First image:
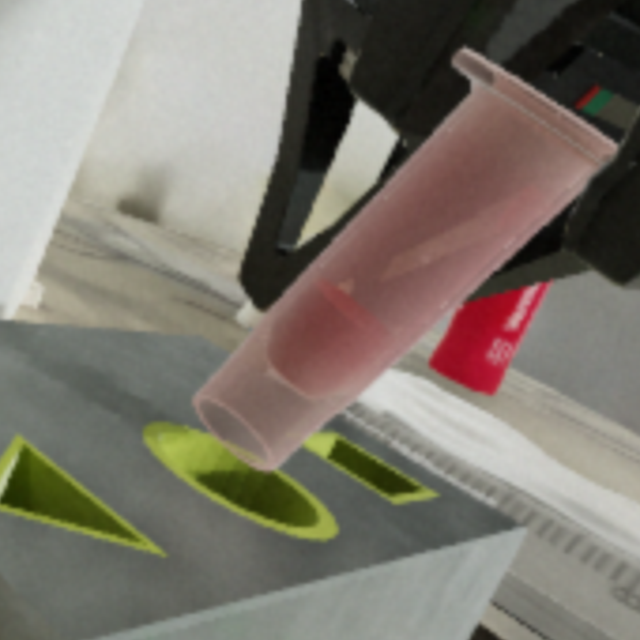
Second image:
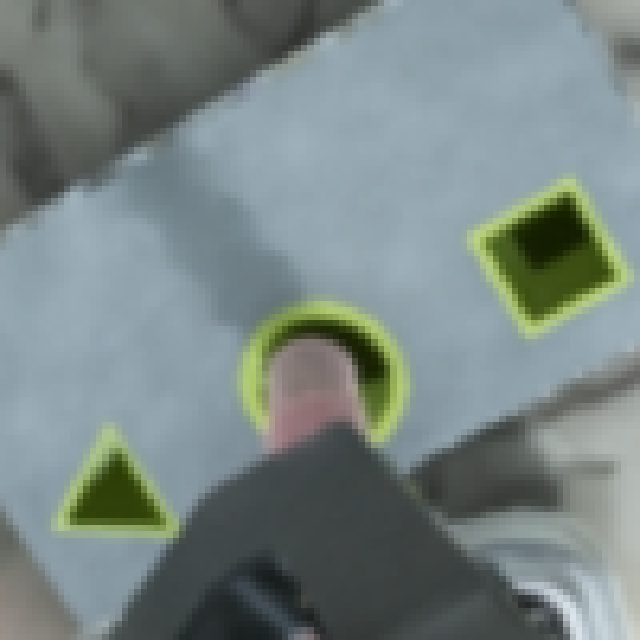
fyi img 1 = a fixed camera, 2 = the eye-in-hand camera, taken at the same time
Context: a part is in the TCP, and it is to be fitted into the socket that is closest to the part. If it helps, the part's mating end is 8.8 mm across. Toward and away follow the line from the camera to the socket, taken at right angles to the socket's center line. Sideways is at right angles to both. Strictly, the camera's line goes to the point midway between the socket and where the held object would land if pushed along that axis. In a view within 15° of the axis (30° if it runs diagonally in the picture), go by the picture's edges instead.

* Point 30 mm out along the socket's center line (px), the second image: [268, 513]
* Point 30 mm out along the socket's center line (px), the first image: [406, 121]
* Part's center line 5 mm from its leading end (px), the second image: [314, 405]
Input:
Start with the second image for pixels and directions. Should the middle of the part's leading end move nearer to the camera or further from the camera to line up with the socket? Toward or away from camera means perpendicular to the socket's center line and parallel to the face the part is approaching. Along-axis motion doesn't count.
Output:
Further
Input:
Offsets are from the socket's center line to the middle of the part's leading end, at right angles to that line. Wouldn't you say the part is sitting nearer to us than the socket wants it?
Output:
Yes
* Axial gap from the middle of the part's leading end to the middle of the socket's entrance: 2.8 mm
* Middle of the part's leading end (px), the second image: [310, 375]
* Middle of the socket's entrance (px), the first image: [237, 476]
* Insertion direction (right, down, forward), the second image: [0.10, -0.21, 0.97]
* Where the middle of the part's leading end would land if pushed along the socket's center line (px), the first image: [219, 462]
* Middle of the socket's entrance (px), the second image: [323, 383]
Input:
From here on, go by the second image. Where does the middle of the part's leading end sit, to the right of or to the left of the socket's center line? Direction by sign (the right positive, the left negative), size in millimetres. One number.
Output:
-1.3
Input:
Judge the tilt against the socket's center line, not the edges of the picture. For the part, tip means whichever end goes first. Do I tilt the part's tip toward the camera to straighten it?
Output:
No.
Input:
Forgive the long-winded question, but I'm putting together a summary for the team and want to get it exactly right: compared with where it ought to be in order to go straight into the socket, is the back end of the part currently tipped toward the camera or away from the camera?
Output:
Away
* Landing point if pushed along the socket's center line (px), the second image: [315, 365]
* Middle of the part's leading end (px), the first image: [233, 431]
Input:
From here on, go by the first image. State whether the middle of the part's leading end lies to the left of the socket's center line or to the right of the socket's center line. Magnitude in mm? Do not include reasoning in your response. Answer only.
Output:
1.6 mm left
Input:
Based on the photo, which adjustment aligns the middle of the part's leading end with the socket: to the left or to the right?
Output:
Right
